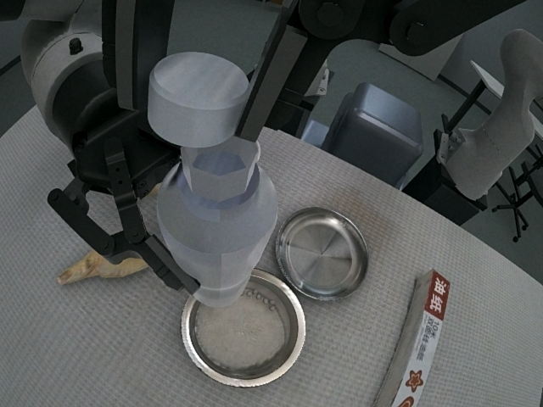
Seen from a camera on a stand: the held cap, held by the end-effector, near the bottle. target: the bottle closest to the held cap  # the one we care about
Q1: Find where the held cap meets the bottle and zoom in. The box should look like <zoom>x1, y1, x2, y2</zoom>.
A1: <zoom>100, 20, 290, 210</zoom>
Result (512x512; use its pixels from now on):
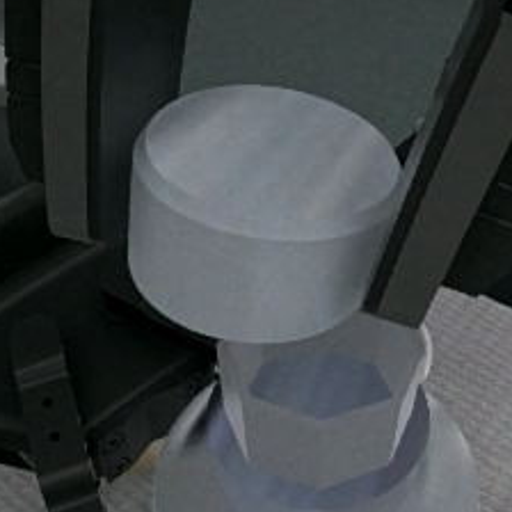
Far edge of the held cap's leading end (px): (256,184)

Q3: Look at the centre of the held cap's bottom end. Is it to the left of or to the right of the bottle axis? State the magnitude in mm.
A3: Left, 9 mm

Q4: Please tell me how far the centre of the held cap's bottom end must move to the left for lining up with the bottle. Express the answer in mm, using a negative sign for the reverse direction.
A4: -9
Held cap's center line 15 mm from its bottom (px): (271,155)
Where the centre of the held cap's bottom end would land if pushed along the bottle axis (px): (252,286)

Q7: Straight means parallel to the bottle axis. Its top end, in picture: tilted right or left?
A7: right
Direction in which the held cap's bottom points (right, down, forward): [-0.35, 0.50, 0.79]

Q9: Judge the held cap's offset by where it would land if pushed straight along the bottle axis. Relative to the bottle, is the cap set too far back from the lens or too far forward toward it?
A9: Too far back from the lens, 11 mm.

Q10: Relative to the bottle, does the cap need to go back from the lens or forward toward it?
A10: Forward toward the lens, 11 mm.
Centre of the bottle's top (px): (321,344)
